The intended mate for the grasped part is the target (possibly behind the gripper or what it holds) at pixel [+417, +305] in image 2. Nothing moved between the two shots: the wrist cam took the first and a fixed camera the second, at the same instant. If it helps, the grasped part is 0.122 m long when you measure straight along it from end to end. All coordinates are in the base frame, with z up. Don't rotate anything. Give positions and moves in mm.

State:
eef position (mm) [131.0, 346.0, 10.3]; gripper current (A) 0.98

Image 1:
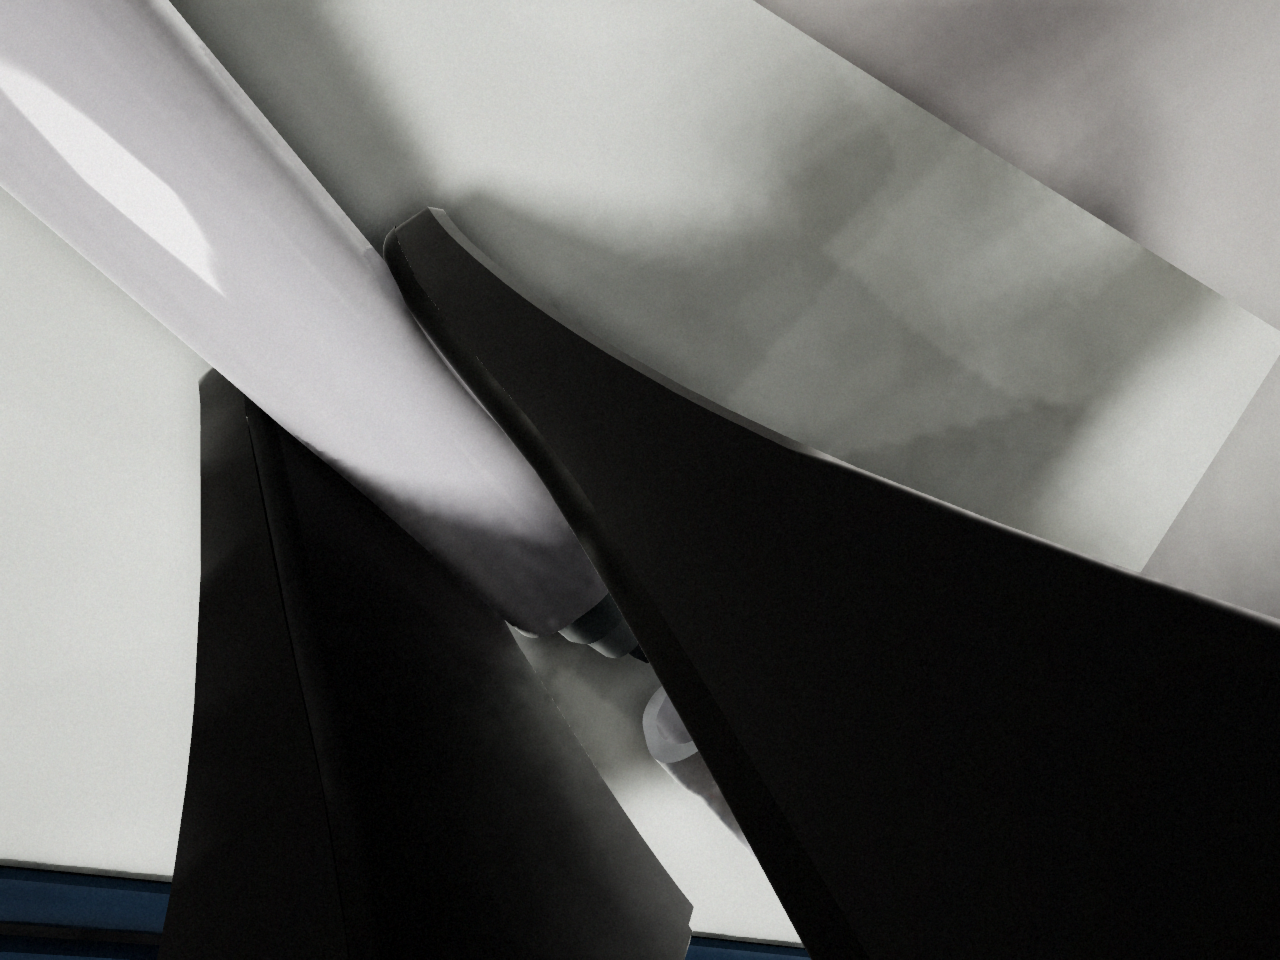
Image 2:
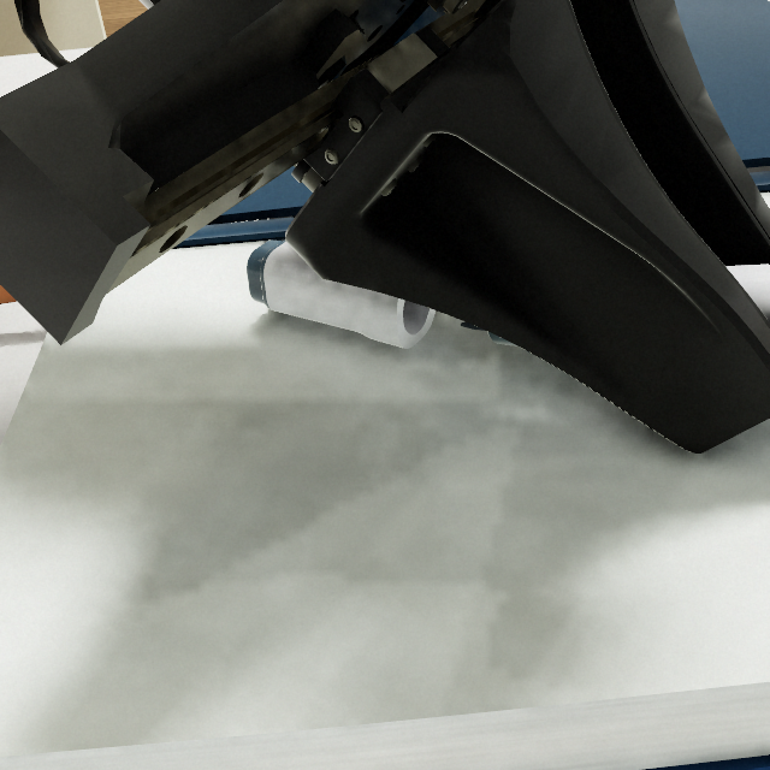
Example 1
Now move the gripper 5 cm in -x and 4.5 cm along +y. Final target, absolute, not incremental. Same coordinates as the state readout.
[81.0, 391.0, 10.3]
